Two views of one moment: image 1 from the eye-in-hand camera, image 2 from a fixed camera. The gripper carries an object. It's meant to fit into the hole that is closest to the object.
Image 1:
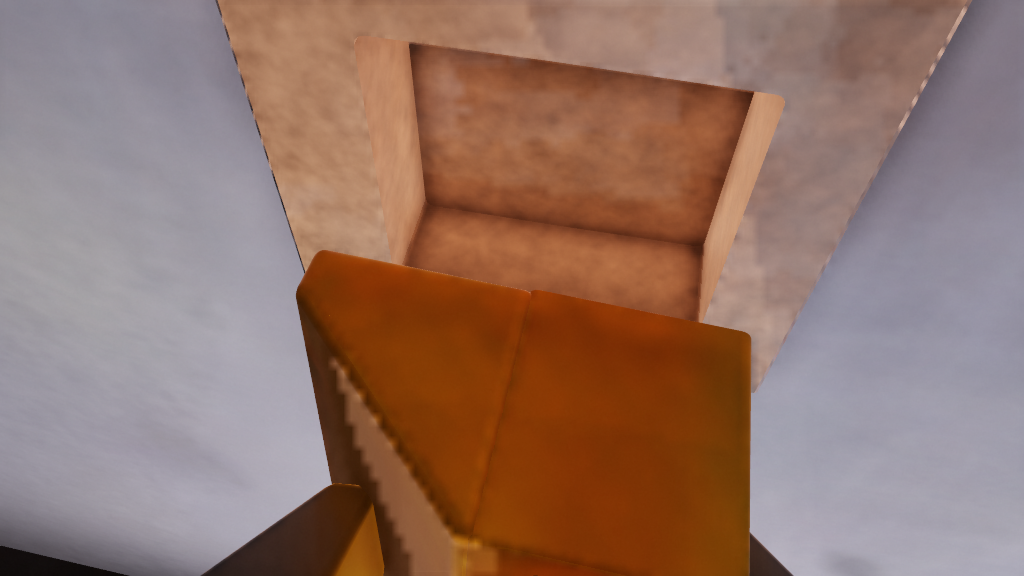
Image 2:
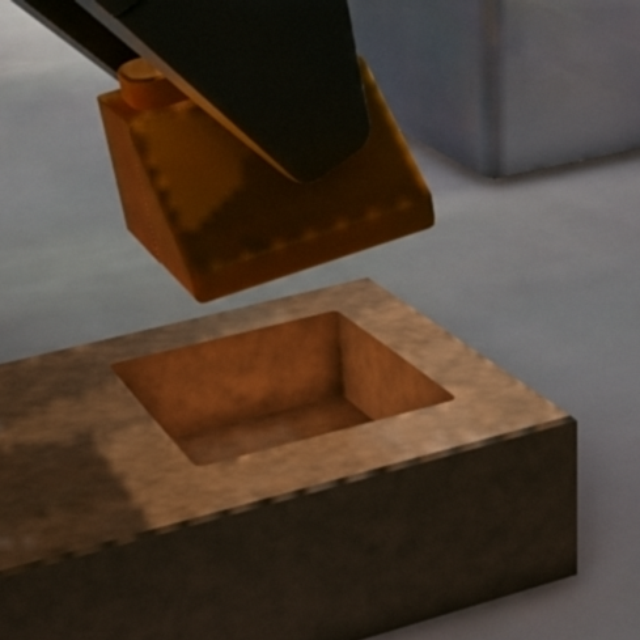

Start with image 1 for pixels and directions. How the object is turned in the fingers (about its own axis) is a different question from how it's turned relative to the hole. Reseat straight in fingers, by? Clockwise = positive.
-3°
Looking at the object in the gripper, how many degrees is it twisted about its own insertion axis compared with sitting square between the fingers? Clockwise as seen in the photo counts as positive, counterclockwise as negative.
3°
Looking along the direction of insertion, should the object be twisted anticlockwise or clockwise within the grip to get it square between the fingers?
anticlockwise
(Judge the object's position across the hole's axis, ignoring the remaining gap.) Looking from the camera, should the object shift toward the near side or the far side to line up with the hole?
Near side
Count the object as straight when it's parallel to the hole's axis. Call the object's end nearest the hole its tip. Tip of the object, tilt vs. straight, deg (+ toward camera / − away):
-6°
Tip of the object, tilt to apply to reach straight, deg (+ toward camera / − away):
6°
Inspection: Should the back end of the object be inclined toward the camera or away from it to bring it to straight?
The back end should be inclined 6° away from the camera.
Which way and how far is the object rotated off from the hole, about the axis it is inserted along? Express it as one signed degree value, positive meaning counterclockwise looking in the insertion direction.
-2°
